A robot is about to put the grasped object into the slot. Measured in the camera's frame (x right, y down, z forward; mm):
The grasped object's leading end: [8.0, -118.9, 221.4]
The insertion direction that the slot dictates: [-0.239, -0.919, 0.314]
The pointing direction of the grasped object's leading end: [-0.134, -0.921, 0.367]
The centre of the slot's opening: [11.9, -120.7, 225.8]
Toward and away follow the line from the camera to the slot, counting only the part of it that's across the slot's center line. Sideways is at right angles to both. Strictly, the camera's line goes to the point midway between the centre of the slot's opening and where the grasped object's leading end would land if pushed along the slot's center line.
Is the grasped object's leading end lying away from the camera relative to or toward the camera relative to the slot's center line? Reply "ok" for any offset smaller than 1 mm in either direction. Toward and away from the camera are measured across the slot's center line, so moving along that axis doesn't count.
toward
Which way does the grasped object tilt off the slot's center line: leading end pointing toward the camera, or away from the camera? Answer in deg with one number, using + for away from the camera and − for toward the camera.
5
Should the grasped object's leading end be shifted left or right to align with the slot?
right
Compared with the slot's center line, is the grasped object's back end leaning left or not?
yes
